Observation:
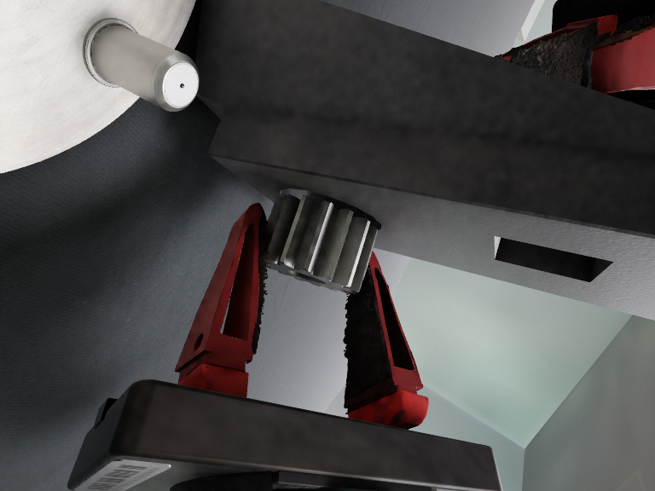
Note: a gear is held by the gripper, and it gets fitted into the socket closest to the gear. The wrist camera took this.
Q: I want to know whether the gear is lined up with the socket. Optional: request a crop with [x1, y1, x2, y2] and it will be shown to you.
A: [240, 150, 410, 320]
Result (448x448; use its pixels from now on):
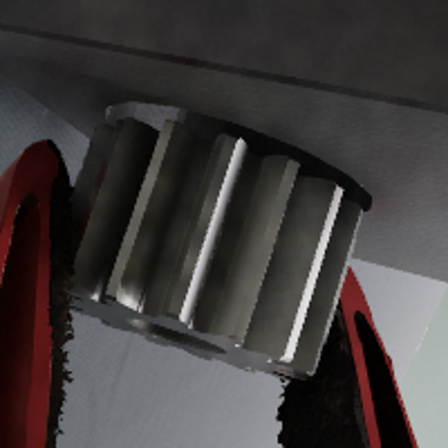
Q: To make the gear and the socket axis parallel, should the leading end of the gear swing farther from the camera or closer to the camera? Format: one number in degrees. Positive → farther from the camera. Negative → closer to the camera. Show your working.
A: If it were straight, the gear would be seen about 78° from end-on
It's seen about 75° from end-on
Its rear end leans 78 - 75 = 3° closer to the camera, so its leading end points farther from the camera
Answer: -3
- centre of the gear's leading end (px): (228, 176)
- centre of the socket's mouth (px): (237, 162)
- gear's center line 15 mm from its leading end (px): (197, 270)
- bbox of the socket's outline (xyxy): [106, 102, 372, 214]
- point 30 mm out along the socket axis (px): (173, 349)
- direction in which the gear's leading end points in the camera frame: [0.30, -0.93, 0.19]
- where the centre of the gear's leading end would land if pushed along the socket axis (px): (235, 158)
